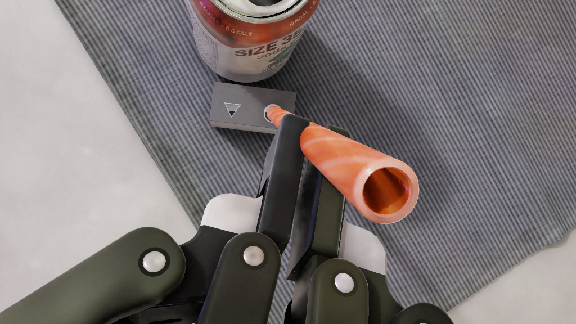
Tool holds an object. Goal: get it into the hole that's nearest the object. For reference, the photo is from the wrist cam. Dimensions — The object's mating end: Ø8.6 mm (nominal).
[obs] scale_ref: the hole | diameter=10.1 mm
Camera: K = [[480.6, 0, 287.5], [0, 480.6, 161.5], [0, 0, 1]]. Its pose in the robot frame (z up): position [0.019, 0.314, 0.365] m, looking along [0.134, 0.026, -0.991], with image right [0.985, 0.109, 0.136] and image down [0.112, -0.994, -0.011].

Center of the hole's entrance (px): (273,113)
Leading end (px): (273,113)
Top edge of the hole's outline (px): (273,104)
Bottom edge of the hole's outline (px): (273,121)
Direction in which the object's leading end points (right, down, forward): [-0.09, -0.14, 0.99]
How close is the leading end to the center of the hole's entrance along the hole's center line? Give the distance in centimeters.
Can't tell exactly when looking along the axis: roughly 0.00 to 0.90 cm. A side view would help.
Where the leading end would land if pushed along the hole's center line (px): (273,113)
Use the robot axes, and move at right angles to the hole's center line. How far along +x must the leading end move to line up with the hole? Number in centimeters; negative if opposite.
-0.01
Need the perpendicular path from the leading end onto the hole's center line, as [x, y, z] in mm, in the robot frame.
[-0.1, 0.1, 0.0]
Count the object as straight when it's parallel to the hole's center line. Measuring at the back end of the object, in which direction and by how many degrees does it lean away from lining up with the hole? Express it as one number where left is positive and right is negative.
+2°
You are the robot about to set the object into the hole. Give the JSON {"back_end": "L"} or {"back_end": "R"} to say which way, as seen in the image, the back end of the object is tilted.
{"back_end": "L"}
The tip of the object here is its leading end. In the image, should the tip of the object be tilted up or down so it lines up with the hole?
down
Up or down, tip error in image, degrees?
Up 9°
